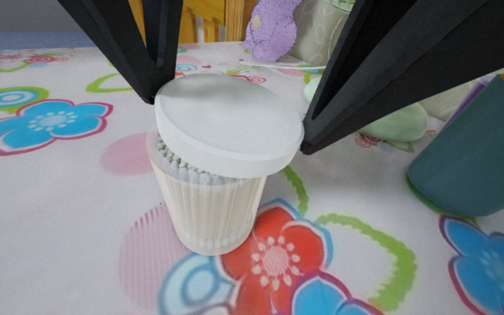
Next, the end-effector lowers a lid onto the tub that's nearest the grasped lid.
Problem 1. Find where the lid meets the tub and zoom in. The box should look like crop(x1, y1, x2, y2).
crop(100, 0, 370, 270)
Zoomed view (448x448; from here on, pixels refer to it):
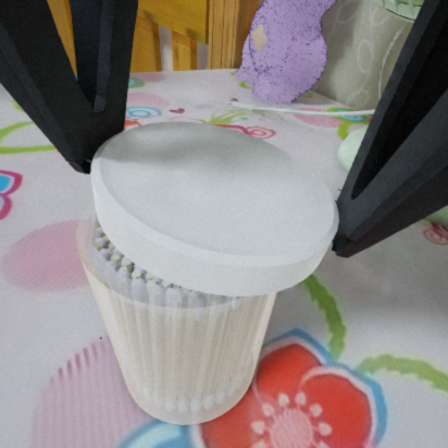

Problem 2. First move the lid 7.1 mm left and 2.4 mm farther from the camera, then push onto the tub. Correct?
Not yet. Tilt the lid's back end 7° left, pivoting on its leading end. Then make that move, and slide it straight on.
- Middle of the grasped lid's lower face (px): [219, 207]
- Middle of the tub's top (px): [190, 222]
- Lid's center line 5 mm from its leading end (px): [223, 189]
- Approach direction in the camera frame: [-0.14, 0.72, 0.68]
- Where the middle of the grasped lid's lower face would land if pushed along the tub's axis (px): [218, 229]
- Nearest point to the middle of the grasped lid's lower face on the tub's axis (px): [190, 199]
